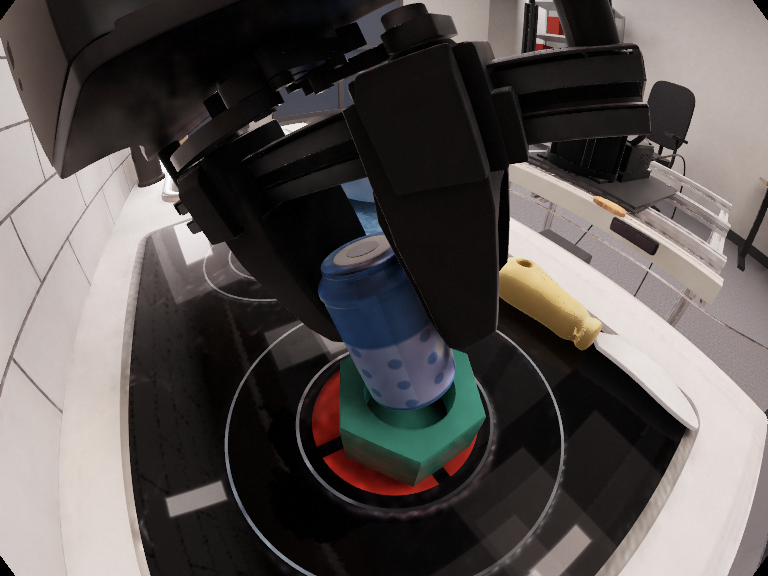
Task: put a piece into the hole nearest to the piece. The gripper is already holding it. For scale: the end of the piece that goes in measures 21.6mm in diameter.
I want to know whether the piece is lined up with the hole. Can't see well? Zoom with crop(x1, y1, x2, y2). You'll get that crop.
crop(330, 200, 600, 470)
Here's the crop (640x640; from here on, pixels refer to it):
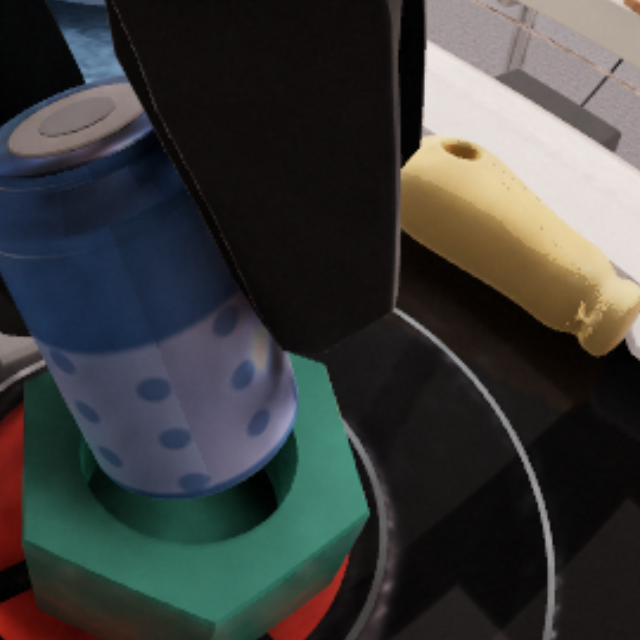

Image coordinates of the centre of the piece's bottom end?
(196, 421)

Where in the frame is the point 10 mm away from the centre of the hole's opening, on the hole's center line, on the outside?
(197, 391)

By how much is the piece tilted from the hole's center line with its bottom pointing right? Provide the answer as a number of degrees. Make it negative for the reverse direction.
20

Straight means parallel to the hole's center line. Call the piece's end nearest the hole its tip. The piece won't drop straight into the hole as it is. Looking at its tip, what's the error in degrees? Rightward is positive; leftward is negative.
+20°

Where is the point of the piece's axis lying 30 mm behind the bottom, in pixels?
(97, 167)

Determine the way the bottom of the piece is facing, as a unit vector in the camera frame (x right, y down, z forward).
[0.32, 0.83, 0.45]

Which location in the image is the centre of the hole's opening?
(189, 447)

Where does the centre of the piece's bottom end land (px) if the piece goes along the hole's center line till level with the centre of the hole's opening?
(192, 446)

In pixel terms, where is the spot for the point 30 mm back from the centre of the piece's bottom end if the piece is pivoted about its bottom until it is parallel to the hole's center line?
(225, 186)

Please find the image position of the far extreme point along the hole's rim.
(200, 364)

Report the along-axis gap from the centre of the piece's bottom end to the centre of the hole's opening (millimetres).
4.7 mm

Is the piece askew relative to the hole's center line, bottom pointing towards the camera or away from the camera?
towards

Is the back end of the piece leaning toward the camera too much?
No
